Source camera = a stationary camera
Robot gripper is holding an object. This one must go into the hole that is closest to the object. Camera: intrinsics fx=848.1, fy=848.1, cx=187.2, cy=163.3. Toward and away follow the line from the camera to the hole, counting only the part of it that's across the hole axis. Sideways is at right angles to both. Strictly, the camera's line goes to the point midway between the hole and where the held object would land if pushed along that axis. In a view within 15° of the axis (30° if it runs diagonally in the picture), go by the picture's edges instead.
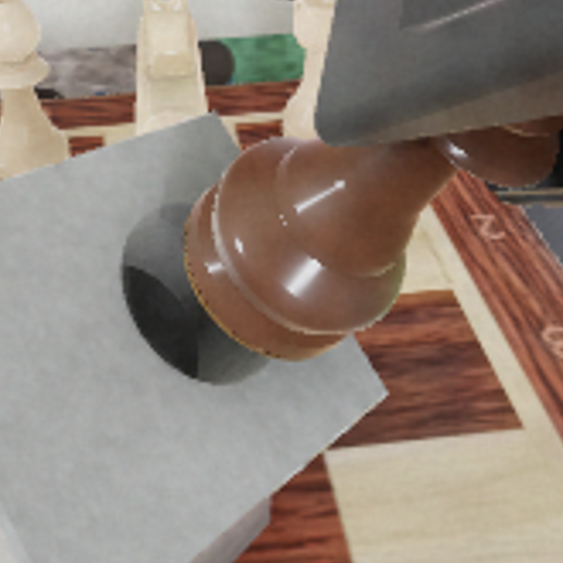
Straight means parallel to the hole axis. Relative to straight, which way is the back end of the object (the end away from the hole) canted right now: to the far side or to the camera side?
Camera side
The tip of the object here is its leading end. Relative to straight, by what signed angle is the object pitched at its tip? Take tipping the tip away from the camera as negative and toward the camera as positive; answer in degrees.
-4°
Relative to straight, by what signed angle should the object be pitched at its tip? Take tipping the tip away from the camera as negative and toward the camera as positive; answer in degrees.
+4°
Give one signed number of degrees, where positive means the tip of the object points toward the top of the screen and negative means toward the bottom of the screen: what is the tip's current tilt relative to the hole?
-5
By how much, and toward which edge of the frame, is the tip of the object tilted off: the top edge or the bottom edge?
5° toward the bottom edge
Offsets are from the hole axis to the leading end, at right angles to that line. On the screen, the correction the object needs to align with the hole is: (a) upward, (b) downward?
(a) upward
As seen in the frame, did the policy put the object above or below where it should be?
Below
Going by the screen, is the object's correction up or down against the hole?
The correction is up on the screen.
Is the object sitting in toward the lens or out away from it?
in
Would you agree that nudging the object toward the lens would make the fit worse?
Yes
